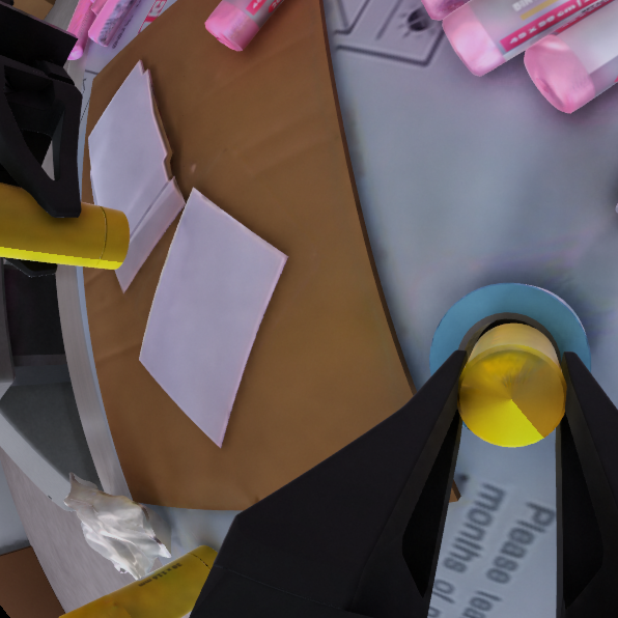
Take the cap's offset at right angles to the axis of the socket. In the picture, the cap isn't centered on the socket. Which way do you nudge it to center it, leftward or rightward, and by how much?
Leftward, 2.0 mm
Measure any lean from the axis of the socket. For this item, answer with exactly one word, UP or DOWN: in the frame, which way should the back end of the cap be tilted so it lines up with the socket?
UP
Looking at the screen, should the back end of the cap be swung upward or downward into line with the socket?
upward
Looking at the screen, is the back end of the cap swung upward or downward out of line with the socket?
downward
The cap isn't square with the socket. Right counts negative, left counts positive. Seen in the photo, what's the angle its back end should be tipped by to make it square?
7°
